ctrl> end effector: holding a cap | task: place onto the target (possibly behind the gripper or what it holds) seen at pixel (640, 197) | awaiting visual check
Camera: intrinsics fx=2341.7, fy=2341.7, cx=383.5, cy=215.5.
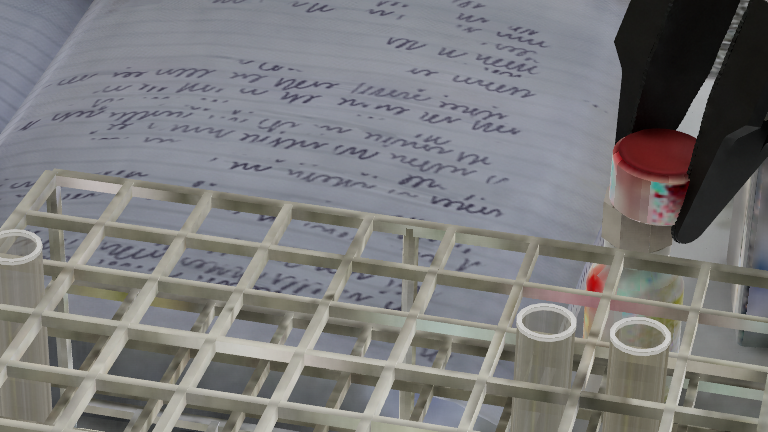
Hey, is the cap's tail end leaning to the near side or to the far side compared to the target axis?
Near side

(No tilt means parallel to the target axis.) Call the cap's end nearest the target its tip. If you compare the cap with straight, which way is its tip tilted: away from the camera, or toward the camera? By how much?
Away from the camera, 2 degrees

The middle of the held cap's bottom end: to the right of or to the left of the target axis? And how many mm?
4.1 mm right

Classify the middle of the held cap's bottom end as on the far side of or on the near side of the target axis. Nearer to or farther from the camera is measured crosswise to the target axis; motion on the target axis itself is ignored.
Near side

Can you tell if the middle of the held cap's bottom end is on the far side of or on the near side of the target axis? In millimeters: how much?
9.0 mm to the near side

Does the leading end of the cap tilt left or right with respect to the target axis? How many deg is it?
1° left

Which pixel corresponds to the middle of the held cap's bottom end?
[658, 200]

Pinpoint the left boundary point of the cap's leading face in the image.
[608, 195]

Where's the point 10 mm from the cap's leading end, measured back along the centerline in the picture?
[662, 162]

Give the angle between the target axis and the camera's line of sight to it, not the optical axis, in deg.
59

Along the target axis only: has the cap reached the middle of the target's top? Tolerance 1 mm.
No

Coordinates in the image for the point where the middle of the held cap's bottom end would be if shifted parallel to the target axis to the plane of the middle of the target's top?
[657, 219]
